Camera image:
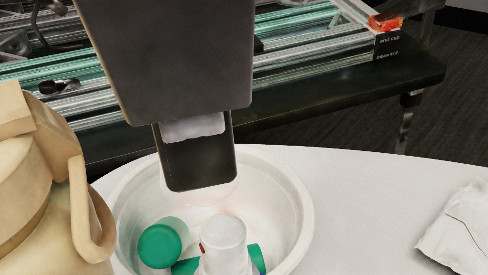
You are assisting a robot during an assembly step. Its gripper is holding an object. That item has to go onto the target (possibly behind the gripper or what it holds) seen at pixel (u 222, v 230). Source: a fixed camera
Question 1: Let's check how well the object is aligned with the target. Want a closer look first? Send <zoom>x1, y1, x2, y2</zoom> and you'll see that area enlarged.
<zoom>140, 135, 280, 275</zoom>
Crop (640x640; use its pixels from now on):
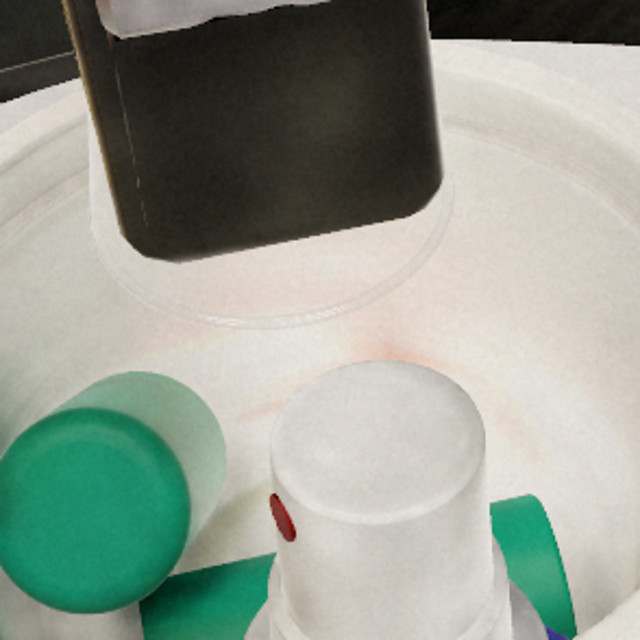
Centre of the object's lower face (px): x=272, y=201
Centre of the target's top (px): x=377, y=435
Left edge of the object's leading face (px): x=89, y=219
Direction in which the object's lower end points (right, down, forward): [0.02, 0.79, 0.61]
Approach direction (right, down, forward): [0.03, 0.78, 0.62]
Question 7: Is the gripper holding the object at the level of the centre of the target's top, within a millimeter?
No
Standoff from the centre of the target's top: 23.8 mm
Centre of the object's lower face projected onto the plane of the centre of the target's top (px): x=297, y=415
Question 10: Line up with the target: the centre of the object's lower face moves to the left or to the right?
Right
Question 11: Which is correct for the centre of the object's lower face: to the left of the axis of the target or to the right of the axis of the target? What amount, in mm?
Left, 6.3 mm
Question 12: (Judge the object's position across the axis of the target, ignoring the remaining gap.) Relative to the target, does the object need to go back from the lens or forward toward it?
Forward toward the lens, 3.1 mm.
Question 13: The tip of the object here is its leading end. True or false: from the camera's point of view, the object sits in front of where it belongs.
False
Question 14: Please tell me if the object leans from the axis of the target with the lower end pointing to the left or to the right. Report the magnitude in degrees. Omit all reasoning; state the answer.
Left, 1°
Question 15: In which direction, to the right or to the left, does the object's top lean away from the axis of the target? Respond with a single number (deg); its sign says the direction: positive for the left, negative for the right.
-1
